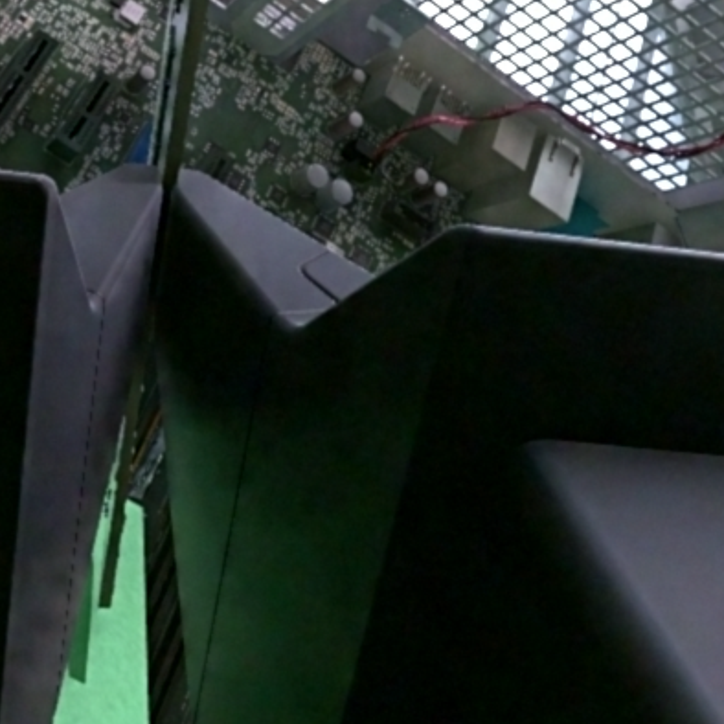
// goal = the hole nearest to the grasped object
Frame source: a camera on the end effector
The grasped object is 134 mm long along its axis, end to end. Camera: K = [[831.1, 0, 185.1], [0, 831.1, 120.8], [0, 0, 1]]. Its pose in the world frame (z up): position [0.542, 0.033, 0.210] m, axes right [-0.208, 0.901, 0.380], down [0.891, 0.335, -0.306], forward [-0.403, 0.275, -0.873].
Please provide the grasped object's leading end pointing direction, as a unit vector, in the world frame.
[0.64, 0.29, -0.71]
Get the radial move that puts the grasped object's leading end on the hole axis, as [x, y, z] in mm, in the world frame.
[5.3, -2.1, 8.1]
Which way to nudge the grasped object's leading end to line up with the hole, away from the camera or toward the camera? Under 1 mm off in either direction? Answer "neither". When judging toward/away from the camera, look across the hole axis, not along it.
toward
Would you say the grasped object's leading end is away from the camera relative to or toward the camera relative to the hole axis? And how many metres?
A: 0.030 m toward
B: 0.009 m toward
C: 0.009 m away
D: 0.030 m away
C
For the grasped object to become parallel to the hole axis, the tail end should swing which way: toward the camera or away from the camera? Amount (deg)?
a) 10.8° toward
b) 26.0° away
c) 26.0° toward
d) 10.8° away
b
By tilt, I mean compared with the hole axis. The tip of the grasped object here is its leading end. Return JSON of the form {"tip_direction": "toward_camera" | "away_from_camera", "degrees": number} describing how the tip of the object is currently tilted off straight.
{"tip_direction": "away_from_camera", "degrees": 26.0}
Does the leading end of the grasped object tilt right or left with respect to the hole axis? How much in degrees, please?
right, 17.8°
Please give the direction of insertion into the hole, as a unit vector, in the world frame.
[0.79, -0.21, -0.57]
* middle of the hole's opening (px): [81, 593]
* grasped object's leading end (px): [111, 519]
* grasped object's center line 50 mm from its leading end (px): [147, 282]
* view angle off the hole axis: 55.4°
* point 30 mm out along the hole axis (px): [189, 447]
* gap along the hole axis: 0.007 m
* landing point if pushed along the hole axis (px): [88, 551]
